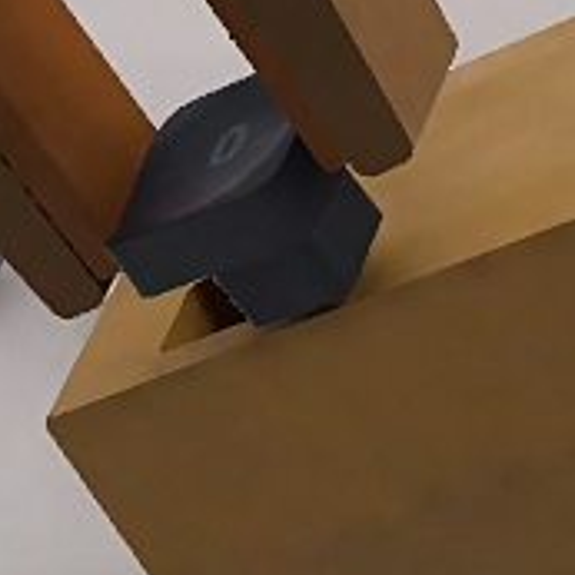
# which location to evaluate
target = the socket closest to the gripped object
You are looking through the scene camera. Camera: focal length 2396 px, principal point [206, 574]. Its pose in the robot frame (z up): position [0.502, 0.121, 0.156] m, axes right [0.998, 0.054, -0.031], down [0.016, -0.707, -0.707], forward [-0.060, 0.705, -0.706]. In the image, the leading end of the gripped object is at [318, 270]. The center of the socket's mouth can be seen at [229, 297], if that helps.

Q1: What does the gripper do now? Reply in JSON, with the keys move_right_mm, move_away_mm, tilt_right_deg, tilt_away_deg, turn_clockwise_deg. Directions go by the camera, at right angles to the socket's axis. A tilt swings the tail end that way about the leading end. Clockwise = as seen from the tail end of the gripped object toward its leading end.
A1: {"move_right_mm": -6.2, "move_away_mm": 8.0, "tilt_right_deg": 7, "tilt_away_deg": 4, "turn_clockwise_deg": -10}
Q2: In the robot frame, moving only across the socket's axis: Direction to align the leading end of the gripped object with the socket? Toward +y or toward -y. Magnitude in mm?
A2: +y, 5.2 mm
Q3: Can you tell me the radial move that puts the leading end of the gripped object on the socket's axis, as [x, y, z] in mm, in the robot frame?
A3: [-7.0, 5.2, -5.2]
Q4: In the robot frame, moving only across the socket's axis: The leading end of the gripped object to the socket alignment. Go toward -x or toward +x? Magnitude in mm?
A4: -x, 7.0 mm
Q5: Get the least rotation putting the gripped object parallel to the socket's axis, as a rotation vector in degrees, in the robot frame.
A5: [-5, 5, -4]
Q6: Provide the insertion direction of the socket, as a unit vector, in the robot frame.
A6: [0.49, -0.18, -0.85]
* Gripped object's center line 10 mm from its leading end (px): [231, 162]
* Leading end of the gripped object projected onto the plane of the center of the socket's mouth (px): [327, 286]
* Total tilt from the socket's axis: 8°
